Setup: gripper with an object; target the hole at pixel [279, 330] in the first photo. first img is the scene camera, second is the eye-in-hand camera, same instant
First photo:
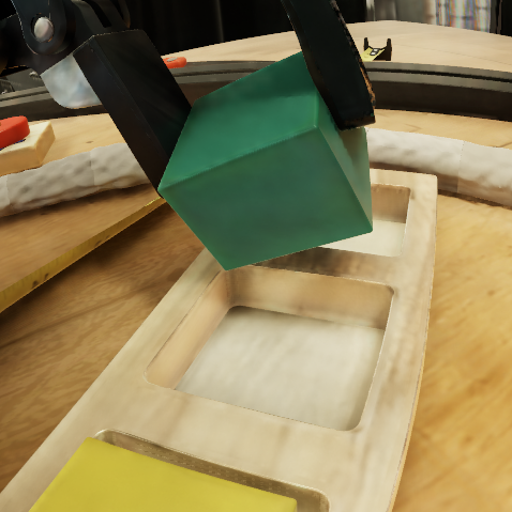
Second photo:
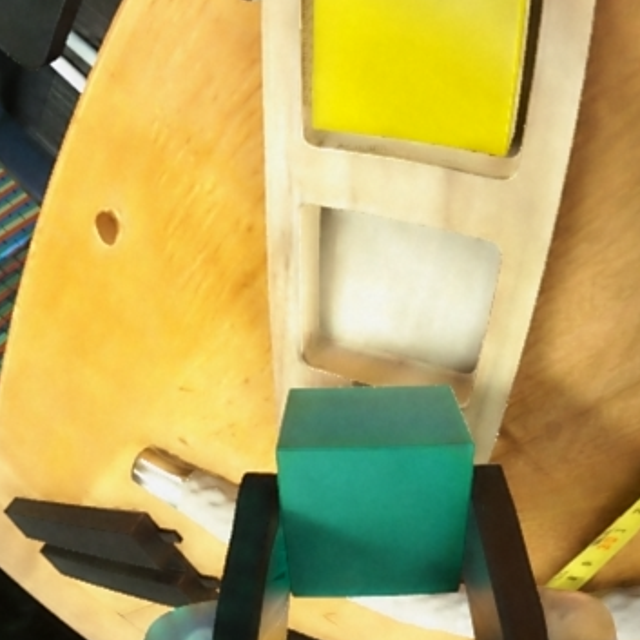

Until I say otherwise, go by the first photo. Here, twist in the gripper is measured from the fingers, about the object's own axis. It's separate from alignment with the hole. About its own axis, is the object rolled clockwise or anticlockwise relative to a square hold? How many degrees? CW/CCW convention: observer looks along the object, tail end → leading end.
1° clockwise
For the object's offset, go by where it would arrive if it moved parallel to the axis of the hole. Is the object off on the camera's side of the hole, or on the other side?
the other side
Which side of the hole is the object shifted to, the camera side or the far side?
The far side, 26.9 mm.
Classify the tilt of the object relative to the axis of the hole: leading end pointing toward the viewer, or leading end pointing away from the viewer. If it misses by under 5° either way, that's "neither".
Away
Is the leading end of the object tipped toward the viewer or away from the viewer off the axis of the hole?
Away
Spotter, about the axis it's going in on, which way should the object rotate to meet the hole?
Clockwise
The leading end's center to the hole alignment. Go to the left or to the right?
Left
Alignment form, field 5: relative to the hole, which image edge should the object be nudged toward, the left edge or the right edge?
Left edge
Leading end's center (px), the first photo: (301, 197)
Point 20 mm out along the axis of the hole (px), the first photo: (273, 233)
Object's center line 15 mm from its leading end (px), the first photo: (266, 143)
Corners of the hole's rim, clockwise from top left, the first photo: (226, 262), (396, 286), (356, 435), (136, 380)
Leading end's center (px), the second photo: (370, 459)
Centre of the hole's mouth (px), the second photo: (389, 312)
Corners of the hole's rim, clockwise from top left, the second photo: (301, 201), (505, 243), (466, 411), (301, 364)
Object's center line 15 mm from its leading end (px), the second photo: (374, 501)
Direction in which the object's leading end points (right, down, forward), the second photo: [0.01, -0.34, 0.94]
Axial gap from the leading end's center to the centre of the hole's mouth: 13.8 mm
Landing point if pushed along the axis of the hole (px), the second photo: (391, 416)
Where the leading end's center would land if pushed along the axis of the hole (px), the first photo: (303, 253)
